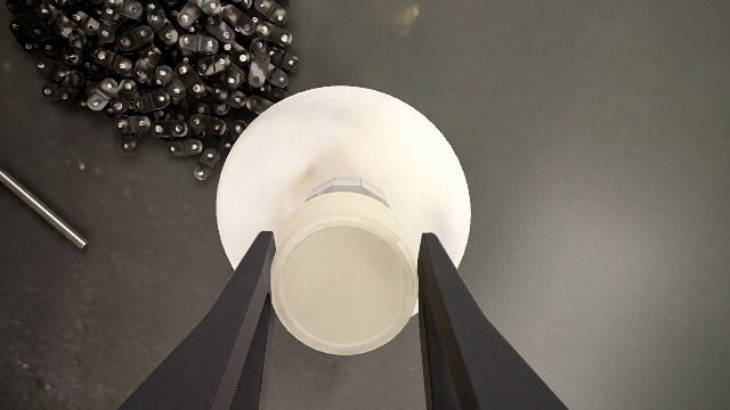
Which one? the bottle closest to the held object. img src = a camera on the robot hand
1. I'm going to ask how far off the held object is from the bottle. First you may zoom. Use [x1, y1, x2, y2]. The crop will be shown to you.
[200, 150, 460, 410]
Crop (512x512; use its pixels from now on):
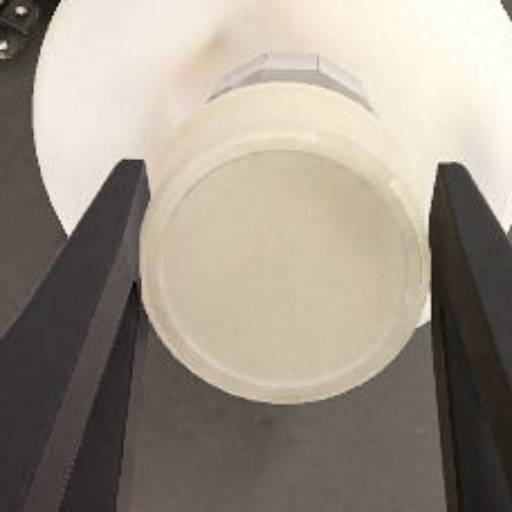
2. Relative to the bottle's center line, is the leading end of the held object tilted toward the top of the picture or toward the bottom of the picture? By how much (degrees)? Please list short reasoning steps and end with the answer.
Leading end at (286, 213)
20 mm back along its center line: (284, 258)
If it were straight, that would be at (283, 255)
The difference has a component of 2.9 px toward the bottom of the picture
At about 7.51 px/mm, that's 2.9 / 7.51 = 0.4 mm
Its rear end leans asin(0.4 / 20) = 1° that way, so its leading end points toward the top of the picture
So: up, 1°
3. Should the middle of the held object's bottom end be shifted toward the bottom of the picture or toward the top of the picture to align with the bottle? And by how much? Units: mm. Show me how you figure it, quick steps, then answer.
Leading end at (286, 213), bottle at (288, 171)
Gap along the axis ≈ 5.4 mm
Pushed straight on, it lands at (286, 203)
Its miss has a component of 32.4 px toward the bottom of the picture
Scale that way ≈ 6.4 px/mm
Offset = 32.4 / 6.4 = 5.1 mm
So: up, 5.1 mm
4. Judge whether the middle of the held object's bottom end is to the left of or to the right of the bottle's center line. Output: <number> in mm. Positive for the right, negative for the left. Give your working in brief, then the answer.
Leading end at (286, 213), bottle at (288, 171)
Gap along the axis ≈ 5.4 mm
Pushed straight on, it lands at (286, 203)
Its miss has a component of 1.6 px to the left
Scale that way ≈ 6.58 px/mm
Offset = 1.6 / 6.58 = 0.2 mm
So: -0.2
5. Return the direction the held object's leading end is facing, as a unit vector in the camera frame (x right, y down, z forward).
[-0.03, -0.19, 0.98]
